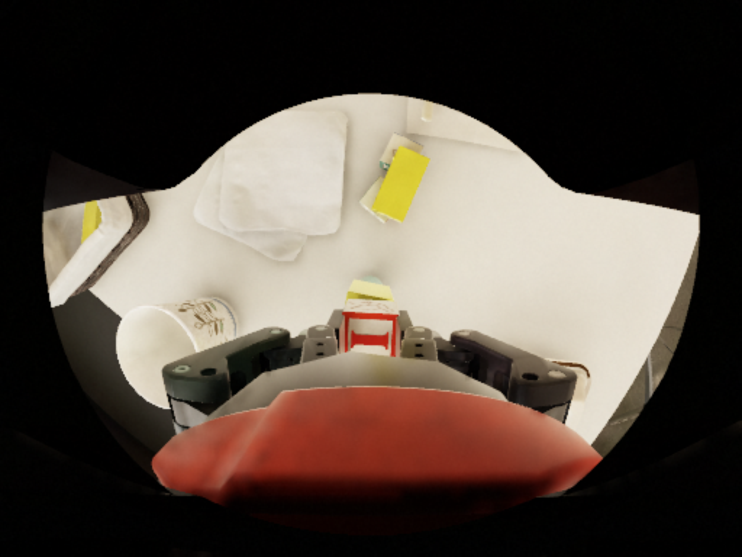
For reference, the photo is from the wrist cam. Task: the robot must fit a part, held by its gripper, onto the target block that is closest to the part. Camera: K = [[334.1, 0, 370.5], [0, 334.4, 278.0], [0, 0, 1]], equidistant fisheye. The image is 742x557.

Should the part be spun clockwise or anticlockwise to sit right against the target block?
clockwise
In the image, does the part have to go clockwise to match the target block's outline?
Yes.
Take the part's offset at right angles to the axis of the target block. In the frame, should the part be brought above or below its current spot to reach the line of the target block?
Above
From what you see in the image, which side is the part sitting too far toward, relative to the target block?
The right
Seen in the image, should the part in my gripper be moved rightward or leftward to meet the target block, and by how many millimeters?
Leftward, 3 mm
